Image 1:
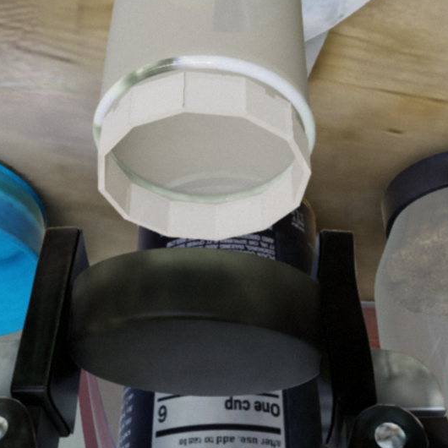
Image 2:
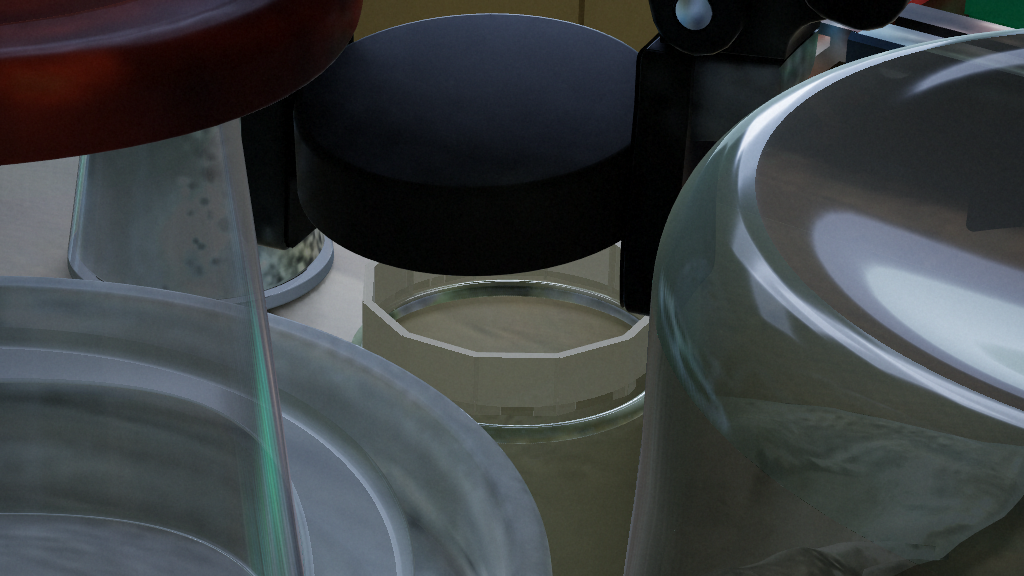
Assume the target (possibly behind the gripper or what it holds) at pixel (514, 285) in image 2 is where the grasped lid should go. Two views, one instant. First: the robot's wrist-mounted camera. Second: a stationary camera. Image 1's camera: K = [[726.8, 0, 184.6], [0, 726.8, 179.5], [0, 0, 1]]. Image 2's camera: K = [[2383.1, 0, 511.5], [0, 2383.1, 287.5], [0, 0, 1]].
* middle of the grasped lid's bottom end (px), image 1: [197, 299]
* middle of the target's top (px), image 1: [202, 181]
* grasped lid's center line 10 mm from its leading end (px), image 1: [196, 347]
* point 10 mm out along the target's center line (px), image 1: [201, 220]
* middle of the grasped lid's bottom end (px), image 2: [482, 179]
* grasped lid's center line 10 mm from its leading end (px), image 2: [480, 115]
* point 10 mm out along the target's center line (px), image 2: [516, 223]
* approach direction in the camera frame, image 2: [-0.03, 0.89, 0.46]
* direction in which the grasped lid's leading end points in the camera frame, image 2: [0.02, 0.83, 0.56]
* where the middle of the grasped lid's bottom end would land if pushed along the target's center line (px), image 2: [479, 317]
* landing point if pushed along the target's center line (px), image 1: [200, 213]
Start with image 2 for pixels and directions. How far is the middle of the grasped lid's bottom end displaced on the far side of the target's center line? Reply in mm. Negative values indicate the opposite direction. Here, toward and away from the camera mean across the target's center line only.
-10
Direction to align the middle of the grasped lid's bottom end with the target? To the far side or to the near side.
far side
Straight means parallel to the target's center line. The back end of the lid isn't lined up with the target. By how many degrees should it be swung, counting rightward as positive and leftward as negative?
+3°
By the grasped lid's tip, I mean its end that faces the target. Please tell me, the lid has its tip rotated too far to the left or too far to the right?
Too far to the right.
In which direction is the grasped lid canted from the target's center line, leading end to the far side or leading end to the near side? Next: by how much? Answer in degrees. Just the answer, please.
7° to the far side
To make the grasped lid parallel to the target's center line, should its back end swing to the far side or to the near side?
far side
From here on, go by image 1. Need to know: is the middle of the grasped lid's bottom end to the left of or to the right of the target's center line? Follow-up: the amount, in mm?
0 mm
